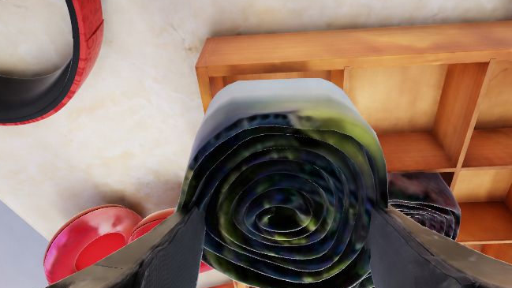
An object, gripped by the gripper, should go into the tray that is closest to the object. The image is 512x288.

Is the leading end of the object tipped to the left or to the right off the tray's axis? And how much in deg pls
Right, 0.9 deg
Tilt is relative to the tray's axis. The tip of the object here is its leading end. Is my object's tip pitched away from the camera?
Yes.
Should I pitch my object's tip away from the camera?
No.
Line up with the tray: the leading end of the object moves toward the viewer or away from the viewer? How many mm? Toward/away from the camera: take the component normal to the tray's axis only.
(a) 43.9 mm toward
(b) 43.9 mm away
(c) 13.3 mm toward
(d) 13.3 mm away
d
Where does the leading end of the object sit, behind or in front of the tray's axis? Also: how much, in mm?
In front, 13.3 mm
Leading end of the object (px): x=280, y=148
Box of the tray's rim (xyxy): [208, 69, 344, 178]
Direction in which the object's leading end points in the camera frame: [0.02, -0.39, 0.92]
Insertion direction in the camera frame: [-0.01, -0.57, 0.82]
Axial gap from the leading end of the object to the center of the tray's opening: 37.4 mm
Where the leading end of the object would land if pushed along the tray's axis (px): x=279, y=112
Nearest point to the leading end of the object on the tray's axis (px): x=280, y=166
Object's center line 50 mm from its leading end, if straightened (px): x=283, y=219
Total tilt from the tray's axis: 11.3 deg
